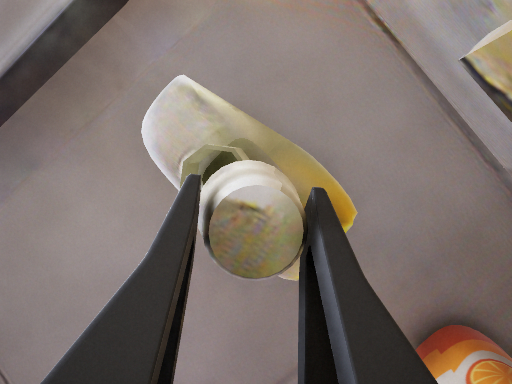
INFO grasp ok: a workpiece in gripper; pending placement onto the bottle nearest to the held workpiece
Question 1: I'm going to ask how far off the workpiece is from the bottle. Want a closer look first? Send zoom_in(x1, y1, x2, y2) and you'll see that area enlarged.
zoom_in(140, 110, 380, 350)
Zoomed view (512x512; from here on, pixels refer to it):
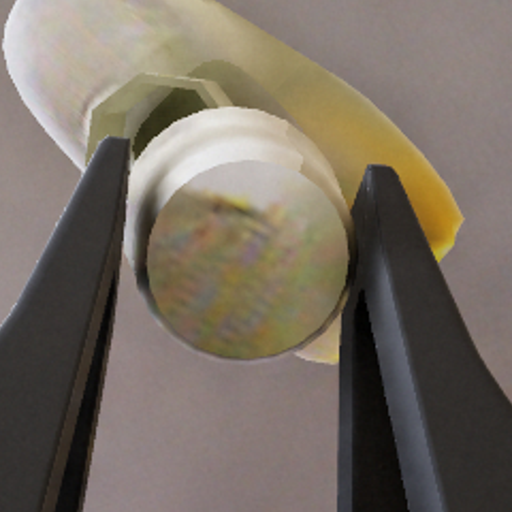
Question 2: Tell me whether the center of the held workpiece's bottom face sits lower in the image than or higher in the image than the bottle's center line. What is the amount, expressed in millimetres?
8 mm lower
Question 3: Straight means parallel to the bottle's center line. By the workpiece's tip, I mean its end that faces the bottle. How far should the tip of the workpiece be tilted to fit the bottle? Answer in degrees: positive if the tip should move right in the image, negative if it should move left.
+10°
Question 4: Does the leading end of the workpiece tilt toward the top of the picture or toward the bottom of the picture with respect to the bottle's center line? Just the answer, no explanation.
Up
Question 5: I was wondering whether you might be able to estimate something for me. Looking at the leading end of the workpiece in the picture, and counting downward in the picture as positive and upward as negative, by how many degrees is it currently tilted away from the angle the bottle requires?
-4°
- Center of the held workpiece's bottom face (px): (231, 216)
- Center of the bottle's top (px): (160, 150)
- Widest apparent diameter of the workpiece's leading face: 219 px
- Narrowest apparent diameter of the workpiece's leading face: 213 px
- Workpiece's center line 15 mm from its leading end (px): (240, 239)
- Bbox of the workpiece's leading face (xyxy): [120, 106, 339, 322]
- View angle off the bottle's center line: 10°
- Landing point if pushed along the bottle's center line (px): (243, 201)
